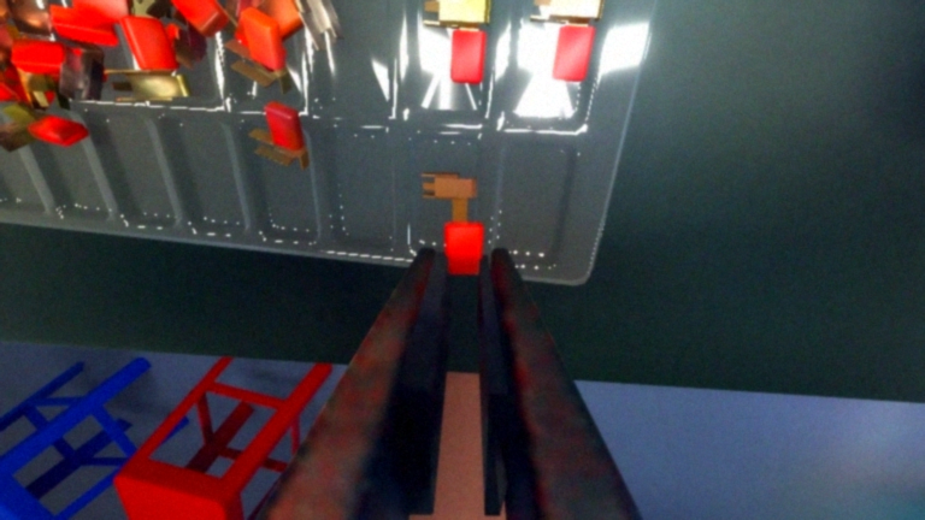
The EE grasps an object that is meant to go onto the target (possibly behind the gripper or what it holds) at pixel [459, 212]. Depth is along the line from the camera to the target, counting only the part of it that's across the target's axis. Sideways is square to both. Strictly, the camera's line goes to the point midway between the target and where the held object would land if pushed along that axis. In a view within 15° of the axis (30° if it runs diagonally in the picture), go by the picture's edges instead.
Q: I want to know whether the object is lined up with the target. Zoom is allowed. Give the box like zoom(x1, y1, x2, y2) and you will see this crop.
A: zoom(390, 180, 520, 310)
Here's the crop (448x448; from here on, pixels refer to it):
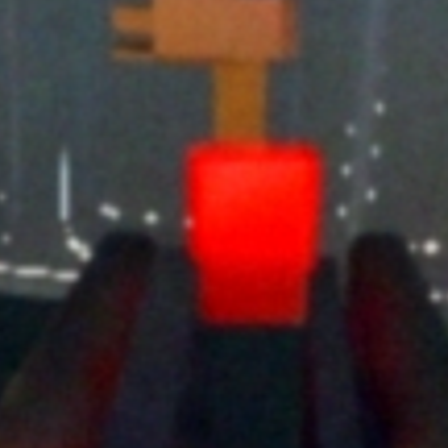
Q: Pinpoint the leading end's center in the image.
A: [253, 221]
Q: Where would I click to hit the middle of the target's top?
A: [239, 108]
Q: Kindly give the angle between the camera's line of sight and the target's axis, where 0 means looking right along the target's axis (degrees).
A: 17.8°
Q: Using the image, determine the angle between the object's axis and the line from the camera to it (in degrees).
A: 20.0°
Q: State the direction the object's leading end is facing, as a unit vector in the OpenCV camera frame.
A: [0.02, -0.38, 0.92]
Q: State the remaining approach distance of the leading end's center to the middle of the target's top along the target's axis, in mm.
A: 26.1 mm
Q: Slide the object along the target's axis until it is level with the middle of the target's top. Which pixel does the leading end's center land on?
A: [290, 110]
